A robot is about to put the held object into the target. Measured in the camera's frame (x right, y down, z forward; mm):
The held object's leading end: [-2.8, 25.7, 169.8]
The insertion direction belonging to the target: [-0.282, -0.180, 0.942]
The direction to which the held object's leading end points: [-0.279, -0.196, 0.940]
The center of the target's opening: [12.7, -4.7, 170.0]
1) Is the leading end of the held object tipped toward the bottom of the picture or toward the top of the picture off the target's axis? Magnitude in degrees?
0.9° up
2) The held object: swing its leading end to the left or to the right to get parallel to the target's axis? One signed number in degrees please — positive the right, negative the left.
-0.2
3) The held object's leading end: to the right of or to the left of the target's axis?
Left
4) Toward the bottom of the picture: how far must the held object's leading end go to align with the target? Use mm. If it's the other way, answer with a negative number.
-30
